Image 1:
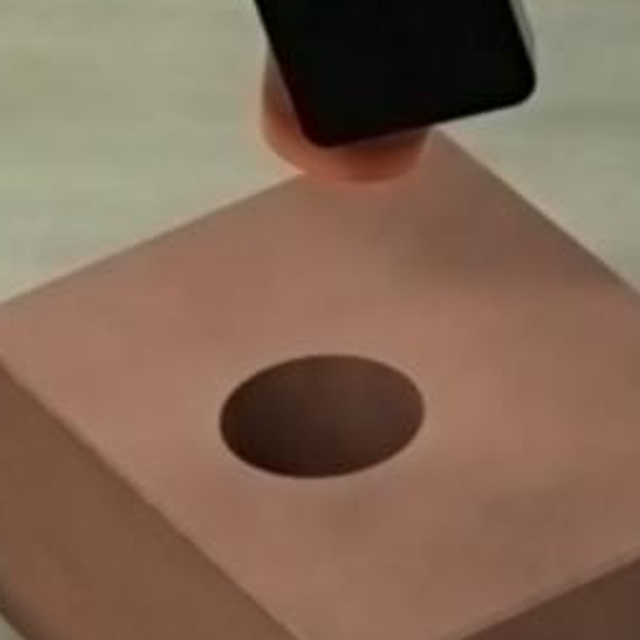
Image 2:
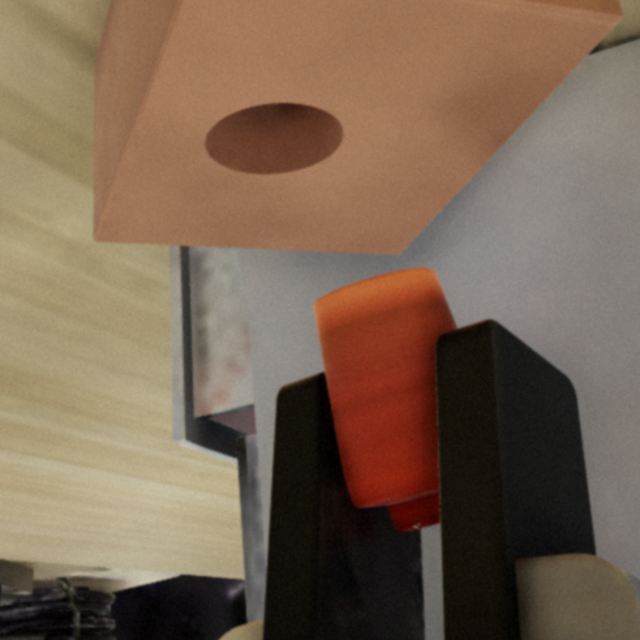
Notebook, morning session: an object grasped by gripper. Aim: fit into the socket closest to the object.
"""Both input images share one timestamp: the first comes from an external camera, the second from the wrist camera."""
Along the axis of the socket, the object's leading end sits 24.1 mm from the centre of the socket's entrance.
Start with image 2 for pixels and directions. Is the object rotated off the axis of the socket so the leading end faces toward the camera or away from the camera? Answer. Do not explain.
Toward

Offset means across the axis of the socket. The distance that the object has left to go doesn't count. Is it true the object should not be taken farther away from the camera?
No

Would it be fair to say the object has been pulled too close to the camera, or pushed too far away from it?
pulled

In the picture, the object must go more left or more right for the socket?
More left

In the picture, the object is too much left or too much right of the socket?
Too much right

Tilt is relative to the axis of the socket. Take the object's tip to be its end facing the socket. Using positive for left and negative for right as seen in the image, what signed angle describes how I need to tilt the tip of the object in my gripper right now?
-8.4°
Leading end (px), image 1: [341, 134]
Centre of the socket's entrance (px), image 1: [321, 415]
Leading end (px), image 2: [373, 286]
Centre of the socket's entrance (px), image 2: [275, 140]
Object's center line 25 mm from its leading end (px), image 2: [432, 492]
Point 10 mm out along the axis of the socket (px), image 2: [281, 205]
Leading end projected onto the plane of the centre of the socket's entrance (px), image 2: [350, 121]
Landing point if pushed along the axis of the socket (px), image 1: [361, 348]
